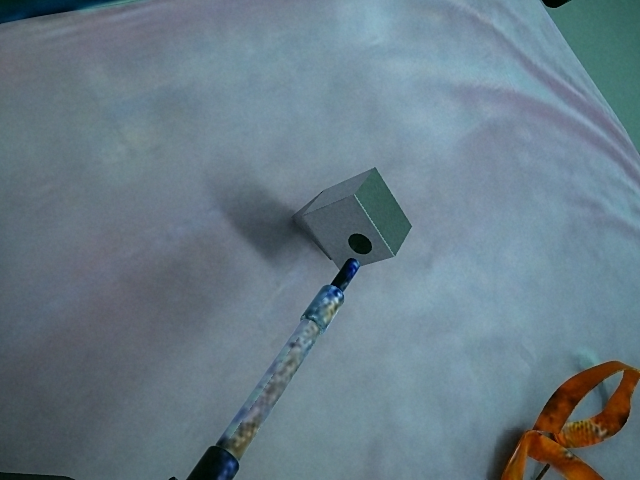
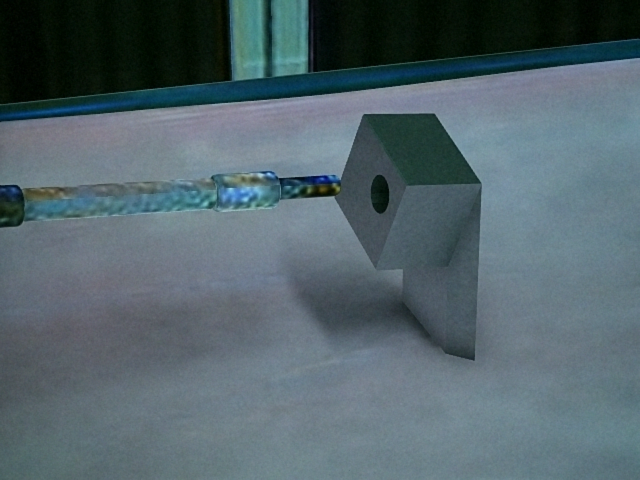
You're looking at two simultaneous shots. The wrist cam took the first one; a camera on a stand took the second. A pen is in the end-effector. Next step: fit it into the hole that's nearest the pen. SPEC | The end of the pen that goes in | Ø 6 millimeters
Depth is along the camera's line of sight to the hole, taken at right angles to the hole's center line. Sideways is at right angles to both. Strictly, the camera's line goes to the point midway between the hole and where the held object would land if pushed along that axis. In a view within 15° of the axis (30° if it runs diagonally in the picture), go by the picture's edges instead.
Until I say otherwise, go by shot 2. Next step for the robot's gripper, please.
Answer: Move the pen 2.8 mm toward the bottom of the picture and 2.7 mm to the far side. Then guide it straight in.
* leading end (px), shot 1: (354, 262)
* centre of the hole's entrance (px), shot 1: (359, 244)
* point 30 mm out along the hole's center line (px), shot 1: (330, 287)
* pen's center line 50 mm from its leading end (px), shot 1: (294, 352)
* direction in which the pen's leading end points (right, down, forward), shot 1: [0.45, -0.58, 0.68]
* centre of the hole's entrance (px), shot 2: (379, 194)
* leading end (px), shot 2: (337, 185)
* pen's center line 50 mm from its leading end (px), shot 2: (168, 196)
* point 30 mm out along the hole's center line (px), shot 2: (283, 197)
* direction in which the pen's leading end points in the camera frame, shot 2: [0.90, -0.07, 0.43]
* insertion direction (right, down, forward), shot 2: [0.90, -0.04, 0.44]
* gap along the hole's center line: 14.6 mm
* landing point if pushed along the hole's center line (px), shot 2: (384, 184)
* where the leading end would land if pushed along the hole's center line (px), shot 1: (367, 242)

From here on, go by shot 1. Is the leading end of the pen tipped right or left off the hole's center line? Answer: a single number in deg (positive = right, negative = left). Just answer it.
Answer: 0.4
